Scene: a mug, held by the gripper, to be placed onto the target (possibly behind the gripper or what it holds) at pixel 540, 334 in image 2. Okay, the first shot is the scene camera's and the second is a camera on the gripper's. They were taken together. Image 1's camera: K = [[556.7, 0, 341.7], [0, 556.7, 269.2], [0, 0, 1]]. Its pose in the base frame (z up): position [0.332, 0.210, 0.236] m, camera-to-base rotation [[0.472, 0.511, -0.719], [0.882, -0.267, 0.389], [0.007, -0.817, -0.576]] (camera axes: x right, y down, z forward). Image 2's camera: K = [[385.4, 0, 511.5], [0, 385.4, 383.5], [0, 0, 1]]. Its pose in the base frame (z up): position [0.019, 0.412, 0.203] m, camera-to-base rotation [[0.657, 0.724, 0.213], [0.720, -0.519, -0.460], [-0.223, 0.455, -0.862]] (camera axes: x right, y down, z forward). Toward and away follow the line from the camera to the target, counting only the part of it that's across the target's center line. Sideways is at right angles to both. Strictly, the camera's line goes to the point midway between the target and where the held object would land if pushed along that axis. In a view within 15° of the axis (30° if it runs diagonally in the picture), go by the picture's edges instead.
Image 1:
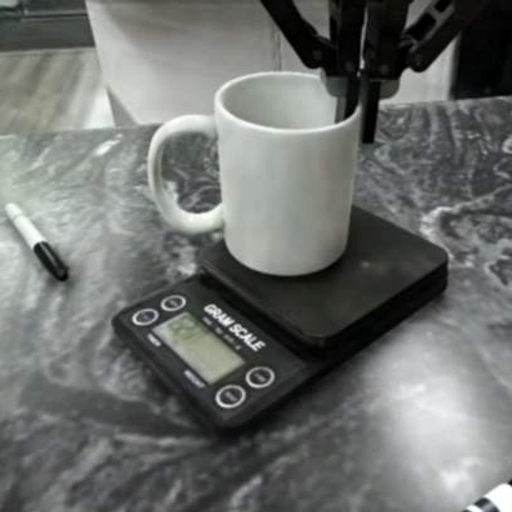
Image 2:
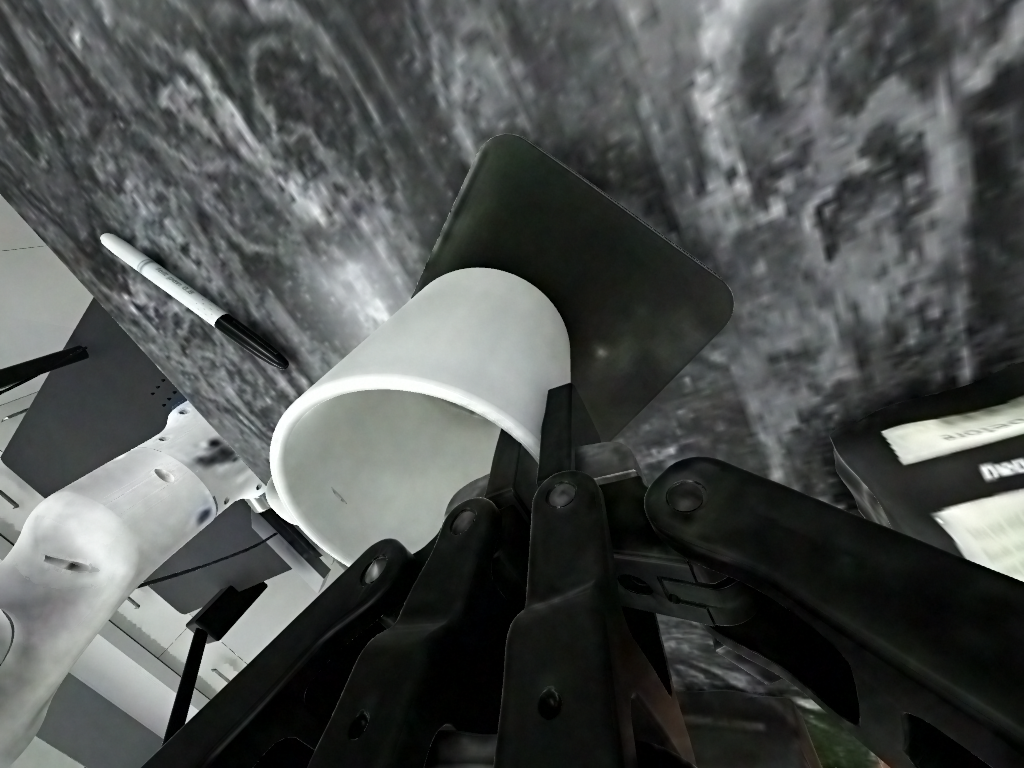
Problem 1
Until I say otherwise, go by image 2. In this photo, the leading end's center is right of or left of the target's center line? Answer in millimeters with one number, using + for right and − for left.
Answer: -18.2
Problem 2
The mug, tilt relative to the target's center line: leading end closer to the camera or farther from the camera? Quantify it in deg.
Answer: 0 degrees
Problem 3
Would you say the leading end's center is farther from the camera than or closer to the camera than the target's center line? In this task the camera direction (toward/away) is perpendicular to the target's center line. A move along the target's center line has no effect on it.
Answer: farther
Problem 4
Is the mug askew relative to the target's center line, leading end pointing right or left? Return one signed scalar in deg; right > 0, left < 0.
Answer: -6
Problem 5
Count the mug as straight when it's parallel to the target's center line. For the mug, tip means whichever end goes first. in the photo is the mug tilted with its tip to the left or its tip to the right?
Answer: left
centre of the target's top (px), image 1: (324, 252)
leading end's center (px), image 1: (286, 238)
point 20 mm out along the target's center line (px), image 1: (324, 227)
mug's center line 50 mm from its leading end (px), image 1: (288, 171)
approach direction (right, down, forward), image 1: [-0.01, 0.82, 0.58]
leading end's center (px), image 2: (485, 351)
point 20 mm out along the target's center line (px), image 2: (532, 350)
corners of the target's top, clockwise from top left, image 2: (491, 115), (753, 300), (572, 481), (381, 360)
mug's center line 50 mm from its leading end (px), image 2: (459, 411)
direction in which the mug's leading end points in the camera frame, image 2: [0.13, -0.51, 0.85]
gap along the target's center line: 11.2 mm
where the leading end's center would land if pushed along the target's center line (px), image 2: (492, 342)
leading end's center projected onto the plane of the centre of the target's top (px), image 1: (287, 252)
